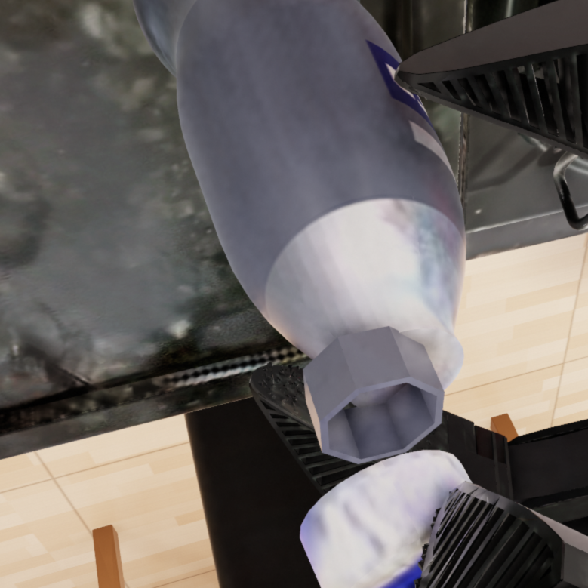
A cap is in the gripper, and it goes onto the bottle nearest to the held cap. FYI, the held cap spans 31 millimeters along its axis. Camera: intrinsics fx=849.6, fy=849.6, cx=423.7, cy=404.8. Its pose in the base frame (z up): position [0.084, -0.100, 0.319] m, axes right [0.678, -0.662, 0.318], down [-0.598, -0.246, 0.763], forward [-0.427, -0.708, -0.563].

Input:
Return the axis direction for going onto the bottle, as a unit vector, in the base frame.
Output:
[0.00, 0.00, -1.00]
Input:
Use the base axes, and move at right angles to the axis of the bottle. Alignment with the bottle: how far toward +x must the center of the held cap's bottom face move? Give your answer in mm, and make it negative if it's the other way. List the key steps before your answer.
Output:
Move to the right ≈ 5.0 mm, along [0.81, -0.59, 0.00]
Move away from the viewer ≈ -0.2 mm, along [-0.59, -0.81, 0.00]
x: 5.0 × 0.81 + -0.2 × -0.59 = 4.2 mm
Final answer: 4.2
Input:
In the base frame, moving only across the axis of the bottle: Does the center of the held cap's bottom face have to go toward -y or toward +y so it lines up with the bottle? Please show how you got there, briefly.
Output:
Move to the right ≈ 5.0 mm, along [0.81, -0.59, 0.00]
Move away from the viewer ≈ -0.2 mm, along [-0.59, -0.81, 0.00]
y: 5.0 × -0.59 + -0.2 × -0.81 = -2.8 mm
Final answer: -y
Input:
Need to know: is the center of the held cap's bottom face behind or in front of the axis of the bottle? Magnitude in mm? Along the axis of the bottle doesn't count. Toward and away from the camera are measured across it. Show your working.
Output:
Leading end at (381, 500), bottle at (383, 422)
Gap along the axis ≈ 14.8 mm
Pushed straight on, it lands at (357, 432)
Its miss has a component of 0.5 px away from the viewer
Scale that way ≈ 3.12 px/mm
Offset = 0.5 / 3.12 = 0.2 mm
Final answer: Behind, 0.2 mm
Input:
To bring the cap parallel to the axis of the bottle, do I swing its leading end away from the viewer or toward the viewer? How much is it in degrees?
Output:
Away, 6 degrees
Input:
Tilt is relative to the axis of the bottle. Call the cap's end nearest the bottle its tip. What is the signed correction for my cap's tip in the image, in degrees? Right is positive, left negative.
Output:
6°
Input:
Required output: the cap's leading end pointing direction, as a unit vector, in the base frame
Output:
[-0.02, 0.15, -0.99]
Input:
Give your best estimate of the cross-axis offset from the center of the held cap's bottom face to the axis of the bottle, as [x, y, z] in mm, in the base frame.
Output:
[4.1, -2.8, 0.0]
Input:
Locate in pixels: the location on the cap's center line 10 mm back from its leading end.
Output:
(405, 550)
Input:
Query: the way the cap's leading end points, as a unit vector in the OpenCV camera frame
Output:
[-0.43, -0.78, 0.46]
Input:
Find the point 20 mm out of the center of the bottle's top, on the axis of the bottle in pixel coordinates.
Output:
(417, 515)
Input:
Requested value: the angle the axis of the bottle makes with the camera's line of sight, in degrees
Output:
56 degrees
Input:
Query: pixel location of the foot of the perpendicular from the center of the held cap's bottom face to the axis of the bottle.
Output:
(408, 489)
